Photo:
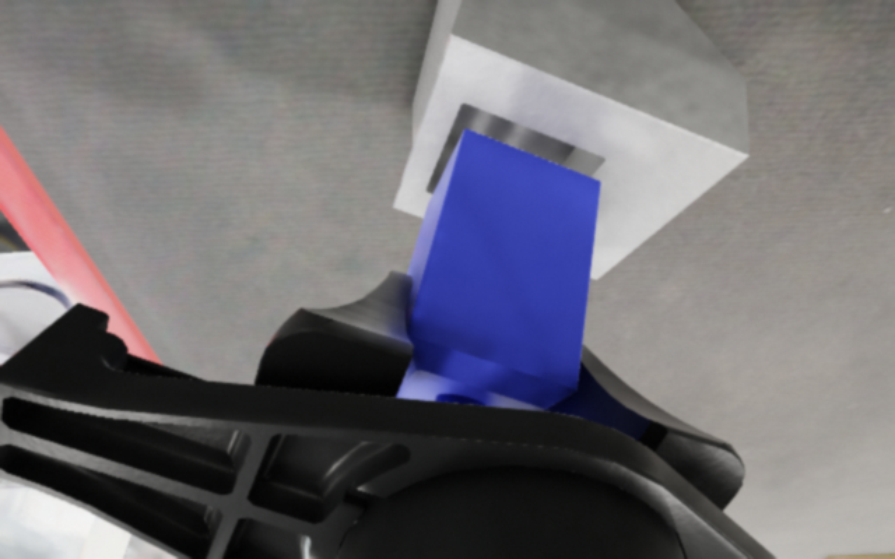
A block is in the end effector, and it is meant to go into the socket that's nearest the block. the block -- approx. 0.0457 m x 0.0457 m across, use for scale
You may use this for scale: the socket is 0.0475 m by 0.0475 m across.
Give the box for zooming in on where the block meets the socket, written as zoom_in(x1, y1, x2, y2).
zoom_in(170, 20, 680, 530)
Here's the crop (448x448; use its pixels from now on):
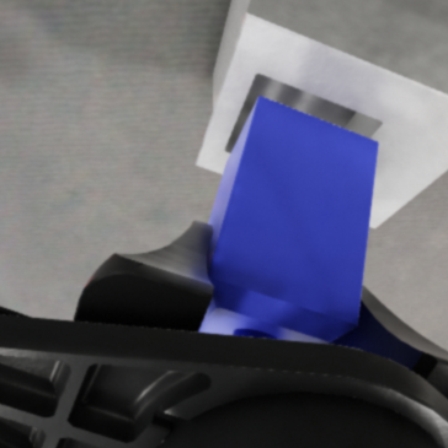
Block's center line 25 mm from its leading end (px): (285, 204)
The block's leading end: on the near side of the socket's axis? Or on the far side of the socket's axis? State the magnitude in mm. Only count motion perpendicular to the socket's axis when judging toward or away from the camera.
3.2 mm to the far side
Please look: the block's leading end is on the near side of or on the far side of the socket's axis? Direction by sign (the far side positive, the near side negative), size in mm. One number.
+3.2
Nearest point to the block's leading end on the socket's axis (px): (294, 144)
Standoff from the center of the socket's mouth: 3.5 mm
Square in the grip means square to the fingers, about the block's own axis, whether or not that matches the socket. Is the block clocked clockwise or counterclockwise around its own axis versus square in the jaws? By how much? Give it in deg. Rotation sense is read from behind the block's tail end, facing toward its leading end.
1° clockwise
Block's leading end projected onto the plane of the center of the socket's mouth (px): (298, 143)
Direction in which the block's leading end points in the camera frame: [0.22, -0.86, 0.46]
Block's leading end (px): (296, 150)
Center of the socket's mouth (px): (296, 137)
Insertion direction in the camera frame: [0.22, -0.85, 0.47]
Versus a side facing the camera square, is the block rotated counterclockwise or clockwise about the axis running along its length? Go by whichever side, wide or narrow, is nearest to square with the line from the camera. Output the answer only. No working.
Clockwise
